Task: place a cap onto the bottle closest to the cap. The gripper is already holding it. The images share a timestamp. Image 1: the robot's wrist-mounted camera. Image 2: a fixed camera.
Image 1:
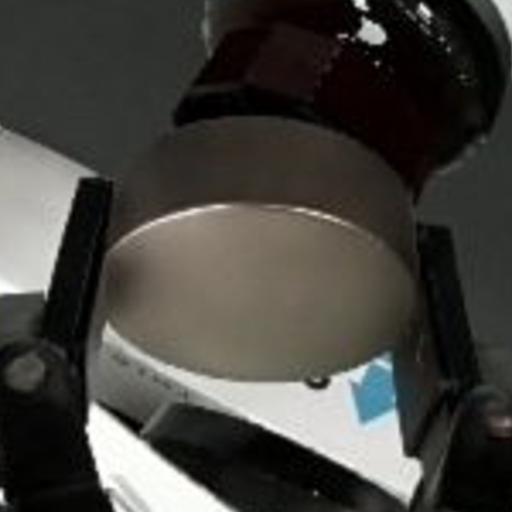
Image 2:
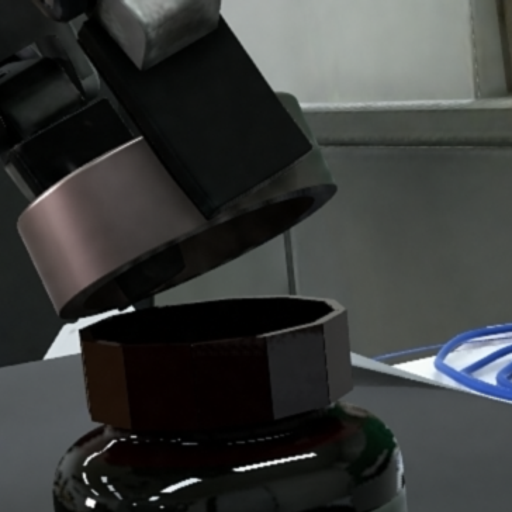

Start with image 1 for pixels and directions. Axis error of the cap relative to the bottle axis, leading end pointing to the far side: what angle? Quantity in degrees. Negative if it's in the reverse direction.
+15
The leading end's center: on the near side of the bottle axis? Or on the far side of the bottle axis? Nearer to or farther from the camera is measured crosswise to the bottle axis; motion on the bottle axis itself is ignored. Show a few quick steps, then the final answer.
Image 1: leading end at [260, 223], bottle at [286, 173]
Image 2: leading end at [199, 253], bottle at [211, 319]
Let g be the gap along the axis, d the offset away from image 1's camera, and s the offset to the right in image 1
s ≈ 0.4 mm
In image 1 it looks 9.9 mm out along the axis: 0.88 g + 0.48 d = 9.9
In image 2 it looks -1.0 mm across the axis (right is positive): 0.97 d - 0.26 s = -1.0
Solving: g = 11.8 mm, d = -0.9 mm
So: near side
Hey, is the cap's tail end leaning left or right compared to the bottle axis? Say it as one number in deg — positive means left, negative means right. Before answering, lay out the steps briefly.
Leading end at [260, 223]
10 mm back along its center line: [257, 269]
If it were straight, that would be at [235, 268]
The difference has a component of 19.7 px right
At about 5.83 px/mm, that's 19.7 / 5.83 = 3.4 mm
Its tail end leans asin(3.4 / 10) = 20° that way, so its leading end points left
So: -20
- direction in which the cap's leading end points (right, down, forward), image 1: [-0.01, -0.75, 0.66]
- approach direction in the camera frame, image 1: [0.40, -0.76, 0.51]
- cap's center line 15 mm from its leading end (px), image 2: [163, 178]
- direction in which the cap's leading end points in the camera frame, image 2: [0.42, 0.90, -0.06]
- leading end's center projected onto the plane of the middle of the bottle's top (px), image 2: [206, 319]
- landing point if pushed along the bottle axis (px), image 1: [288, 172]
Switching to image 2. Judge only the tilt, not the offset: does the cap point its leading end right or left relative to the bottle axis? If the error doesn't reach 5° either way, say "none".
right
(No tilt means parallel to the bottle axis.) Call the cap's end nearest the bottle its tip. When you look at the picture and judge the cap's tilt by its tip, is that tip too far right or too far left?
The tip is too far right.
